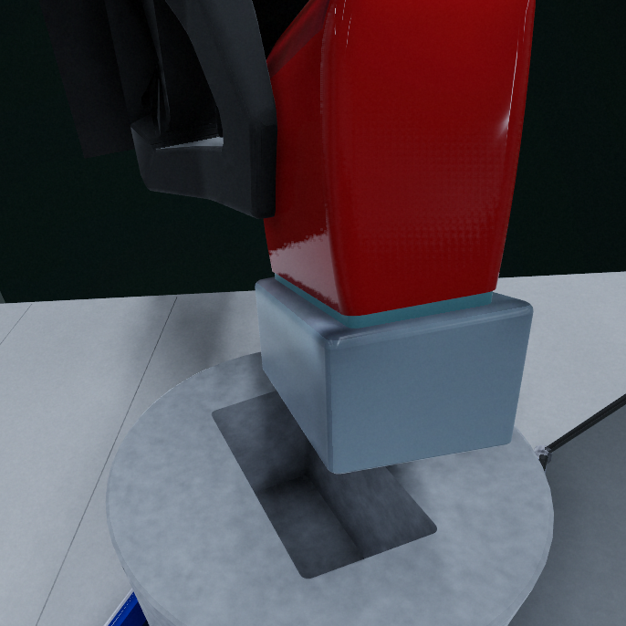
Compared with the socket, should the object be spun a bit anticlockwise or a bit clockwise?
anticlockwise
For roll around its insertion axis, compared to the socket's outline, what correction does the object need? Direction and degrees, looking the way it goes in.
Counterclockwise 11°
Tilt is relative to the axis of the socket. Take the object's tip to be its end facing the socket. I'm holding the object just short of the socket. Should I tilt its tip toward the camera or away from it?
Away from the camera.
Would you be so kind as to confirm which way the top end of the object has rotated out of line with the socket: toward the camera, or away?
Away
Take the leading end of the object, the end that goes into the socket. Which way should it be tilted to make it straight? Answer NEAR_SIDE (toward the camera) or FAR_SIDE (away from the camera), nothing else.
FAR_SIDE
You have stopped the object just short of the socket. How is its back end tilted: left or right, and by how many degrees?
Left, 5°
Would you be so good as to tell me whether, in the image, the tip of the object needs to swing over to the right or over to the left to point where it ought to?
It needs to swing 5° over to the left.
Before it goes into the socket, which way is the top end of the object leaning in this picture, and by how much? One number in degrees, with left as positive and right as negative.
5°
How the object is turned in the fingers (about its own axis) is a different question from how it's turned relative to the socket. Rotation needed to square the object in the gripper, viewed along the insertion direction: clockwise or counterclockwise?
Clockwise
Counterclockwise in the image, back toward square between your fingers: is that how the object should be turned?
No
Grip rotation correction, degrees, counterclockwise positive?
-3°
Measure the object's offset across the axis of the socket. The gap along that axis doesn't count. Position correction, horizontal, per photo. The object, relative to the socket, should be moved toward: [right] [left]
Left
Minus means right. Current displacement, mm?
-8 mm
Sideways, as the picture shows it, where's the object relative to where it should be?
Too far right
